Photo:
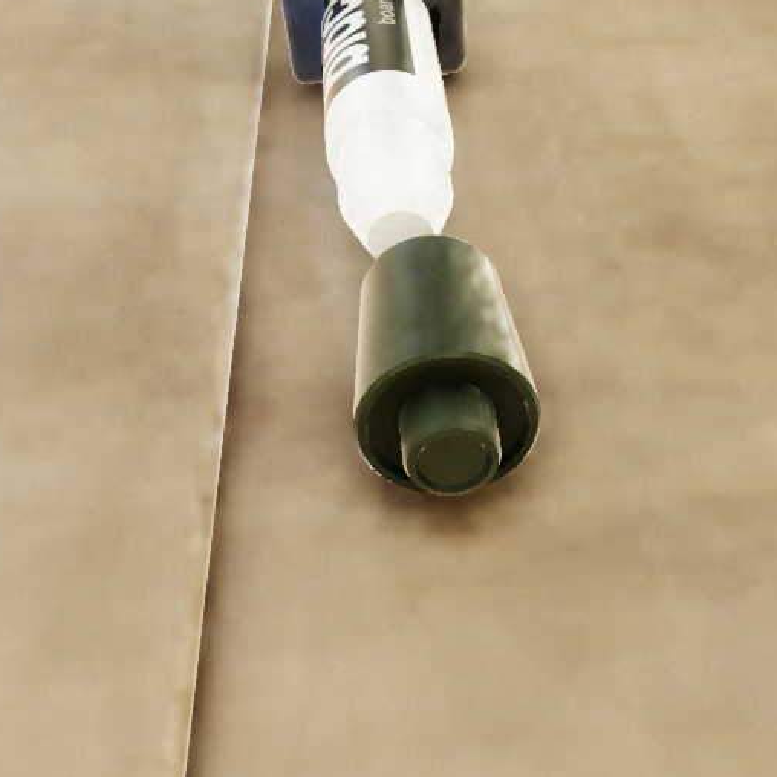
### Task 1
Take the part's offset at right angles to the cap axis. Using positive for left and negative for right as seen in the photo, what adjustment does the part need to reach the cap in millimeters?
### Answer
-3 mm
